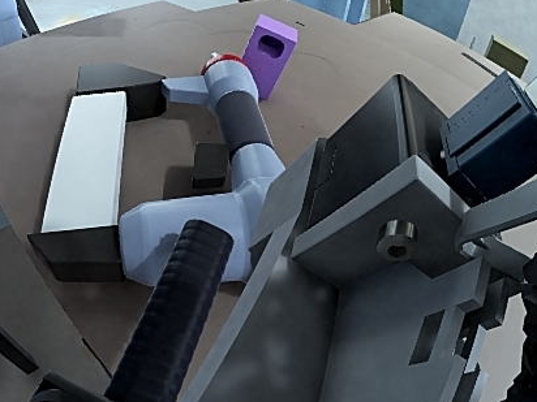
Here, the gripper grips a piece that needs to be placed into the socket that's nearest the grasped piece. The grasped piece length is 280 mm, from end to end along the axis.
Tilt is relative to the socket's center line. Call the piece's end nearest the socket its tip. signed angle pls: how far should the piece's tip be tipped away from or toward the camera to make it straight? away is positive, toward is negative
-4°
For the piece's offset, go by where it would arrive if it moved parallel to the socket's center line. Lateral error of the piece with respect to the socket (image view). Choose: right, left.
Left
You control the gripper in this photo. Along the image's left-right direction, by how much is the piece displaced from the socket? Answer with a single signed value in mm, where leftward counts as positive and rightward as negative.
+8.9 mm
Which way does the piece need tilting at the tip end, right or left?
Left
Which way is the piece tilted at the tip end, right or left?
Right
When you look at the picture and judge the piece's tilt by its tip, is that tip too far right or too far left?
The tip is too far right.
